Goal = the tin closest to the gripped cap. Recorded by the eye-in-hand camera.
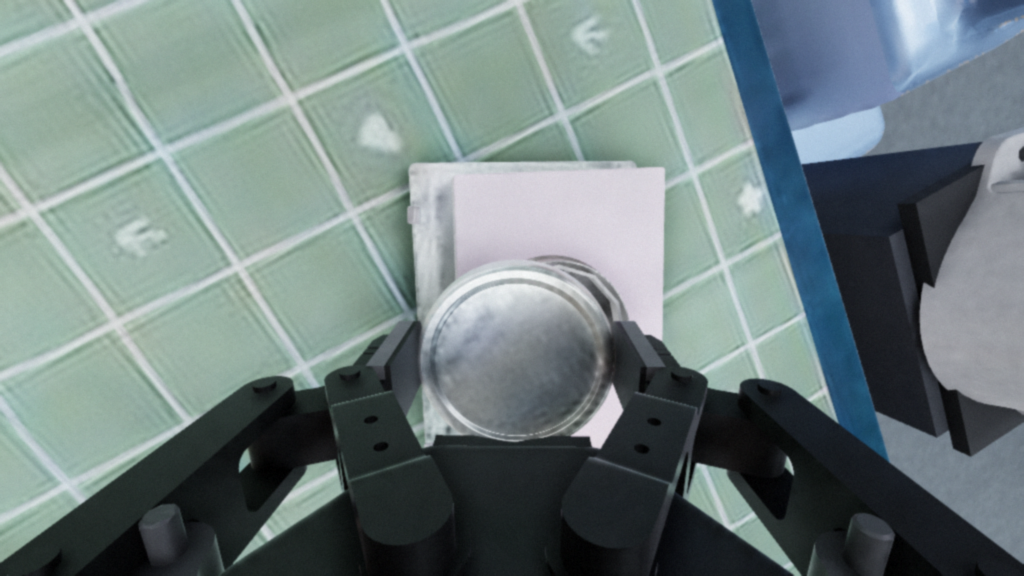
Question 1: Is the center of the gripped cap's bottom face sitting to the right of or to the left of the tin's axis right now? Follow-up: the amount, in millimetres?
19 mm left
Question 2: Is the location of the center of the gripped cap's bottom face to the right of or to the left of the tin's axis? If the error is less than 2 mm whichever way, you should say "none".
Left
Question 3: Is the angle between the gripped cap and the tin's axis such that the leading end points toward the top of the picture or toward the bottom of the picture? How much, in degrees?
3° up
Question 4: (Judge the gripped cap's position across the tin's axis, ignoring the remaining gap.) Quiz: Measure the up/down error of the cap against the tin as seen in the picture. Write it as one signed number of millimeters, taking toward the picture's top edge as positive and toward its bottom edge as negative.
+1 mm
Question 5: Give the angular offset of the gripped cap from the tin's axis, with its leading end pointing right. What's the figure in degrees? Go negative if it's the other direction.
13
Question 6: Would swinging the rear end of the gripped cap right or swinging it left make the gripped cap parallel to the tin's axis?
Right
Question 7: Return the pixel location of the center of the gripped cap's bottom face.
[516, 353]
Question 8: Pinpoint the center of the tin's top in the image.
[555, 340]
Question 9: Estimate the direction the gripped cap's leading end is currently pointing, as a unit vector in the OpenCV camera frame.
[0.02, -0.23, 0.97]
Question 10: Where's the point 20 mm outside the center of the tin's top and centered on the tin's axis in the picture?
[573, 357]
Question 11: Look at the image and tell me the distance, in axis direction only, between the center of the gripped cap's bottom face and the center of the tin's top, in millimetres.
15
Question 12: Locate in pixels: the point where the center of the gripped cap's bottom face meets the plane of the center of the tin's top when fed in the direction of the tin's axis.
[507, 340]
